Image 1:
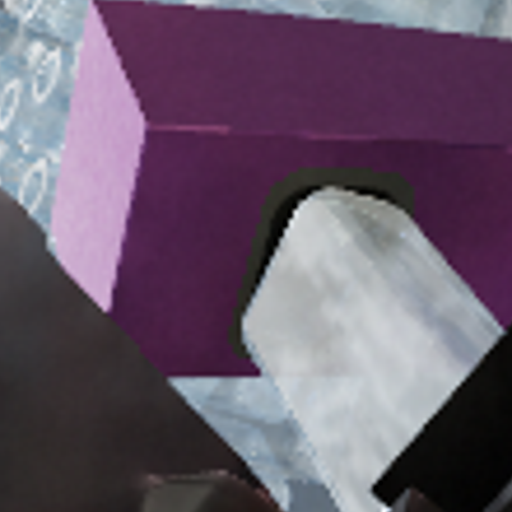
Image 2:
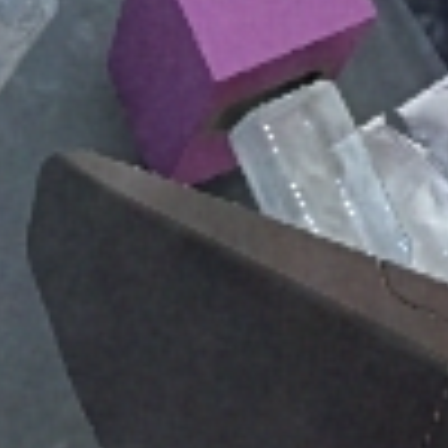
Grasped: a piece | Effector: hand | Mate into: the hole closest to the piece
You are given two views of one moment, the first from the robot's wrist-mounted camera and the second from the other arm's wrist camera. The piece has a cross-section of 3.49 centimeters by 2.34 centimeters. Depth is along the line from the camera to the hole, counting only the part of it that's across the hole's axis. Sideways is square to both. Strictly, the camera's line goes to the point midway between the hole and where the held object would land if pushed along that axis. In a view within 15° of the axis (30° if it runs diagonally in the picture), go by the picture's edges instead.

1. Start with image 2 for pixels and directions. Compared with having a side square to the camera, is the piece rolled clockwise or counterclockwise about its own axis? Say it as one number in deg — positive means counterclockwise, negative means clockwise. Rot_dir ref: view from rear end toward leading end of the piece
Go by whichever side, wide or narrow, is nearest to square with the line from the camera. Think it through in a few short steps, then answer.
Across its leading end, its midline runs from (235, 124) to (319, 88)
Square to the camera, that would run from (230, 133) to (326, 77)
So it's rolled about 34° clockwise
Answer: -34

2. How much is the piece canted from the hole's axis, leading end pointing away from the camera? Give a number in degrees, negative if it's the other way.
-3

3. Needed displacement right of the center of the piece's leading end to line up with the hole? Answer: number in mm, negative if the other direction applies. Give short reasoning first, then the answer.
Leading end at (278, 106), hole at (267, 101)
Gap along the axis ≈ 3.1 mm
Pushed straight in, it lands at (274, 96)
Its miss has a component of 8.0 px right
Scale that way ≈ 3.24 px/mm
Offset = 8.0 / 3.24 = 2.5 mm
Answer: -2.5

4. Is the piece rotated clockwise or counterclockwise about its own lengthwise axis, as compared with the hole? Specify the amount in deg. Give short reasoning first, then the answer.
Across its leading end, its midline runs from (235, 124) to (319, 88)
Matched to the hole, that would run from (231, 129) to (323, 83)
So it's rolled about 13° clockwise
Answer: clockwise, 13°

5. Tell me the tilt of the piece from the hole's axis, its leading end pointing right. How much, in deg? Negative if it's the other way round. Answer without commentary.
-3

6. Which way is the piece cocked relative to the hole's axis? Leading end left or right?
left

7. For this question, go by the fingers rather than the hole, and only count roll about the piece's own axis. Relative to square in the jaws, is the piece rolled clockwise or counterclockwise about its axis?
counterclockwise
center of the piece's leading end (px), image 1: (319, 271)
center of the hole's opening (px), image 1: (321, 270)
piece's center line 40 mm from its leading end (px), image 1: (414, 407)
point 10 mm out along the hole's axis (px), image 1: (339, 303)
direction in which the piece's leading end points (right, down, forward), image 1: [-0.36, -0.55, 0.75]
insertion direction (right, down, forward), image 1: [-0.31, -0.60, 0.74]
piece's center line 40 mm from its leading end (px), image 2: (335, 226)
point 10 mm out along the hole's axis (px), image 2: (280, 131)
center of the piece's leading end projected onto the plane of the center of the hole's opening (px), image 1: (313, 261)

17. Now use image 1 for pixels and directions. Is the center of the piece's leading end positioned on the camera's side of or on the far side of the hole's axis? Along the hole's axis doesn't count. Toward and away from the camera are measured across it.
camera's side
